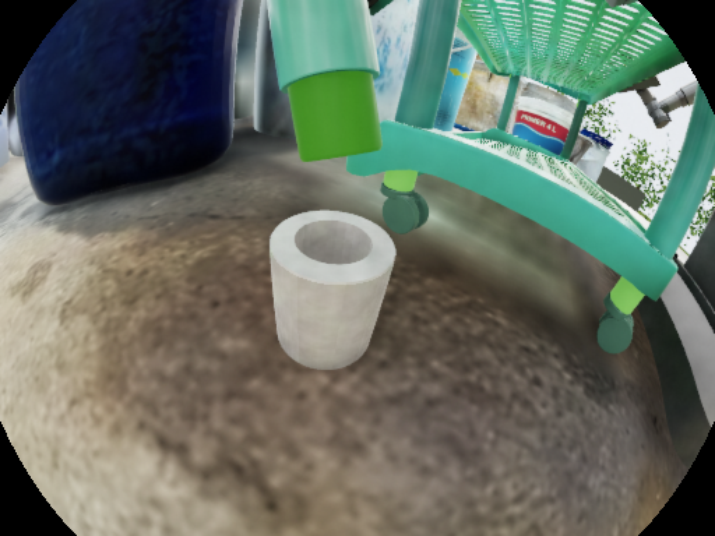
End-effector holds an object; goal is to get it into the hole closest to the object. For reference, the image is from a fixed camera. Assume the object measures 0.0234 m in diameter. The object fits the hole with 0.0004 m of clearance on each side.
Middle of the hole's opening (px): (333, 239)
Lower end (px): (341, 154)
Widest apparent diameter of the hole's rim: 79 px
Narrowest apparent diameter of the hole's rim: 44 px
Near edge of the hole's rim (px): (331, 264)
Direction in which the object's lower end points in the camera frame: [0.14, 0.87, 0.47]
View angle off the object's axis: 87 degrees
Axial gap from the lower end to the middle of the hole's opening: 28.2 mm
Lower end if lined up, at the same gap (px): (345, 149)
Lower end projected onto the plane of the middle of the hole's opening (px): (329, 249)
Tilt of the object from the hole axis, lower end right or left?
Right
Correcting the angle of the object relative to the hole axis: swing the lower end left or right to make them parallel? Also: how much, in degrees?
16 degrees left
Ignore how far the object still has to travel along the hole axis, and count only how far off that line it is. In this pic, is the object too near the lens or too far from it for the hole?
Too near
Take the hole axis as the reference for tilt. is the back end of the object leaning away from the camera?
yes
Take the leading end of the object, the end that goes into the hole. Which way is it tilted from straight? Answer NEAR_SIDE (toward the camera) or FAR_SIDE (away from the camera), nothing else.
NEAR_SIDE
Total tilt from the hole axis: 20 degrees
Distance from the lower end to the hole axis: 5.5 mm
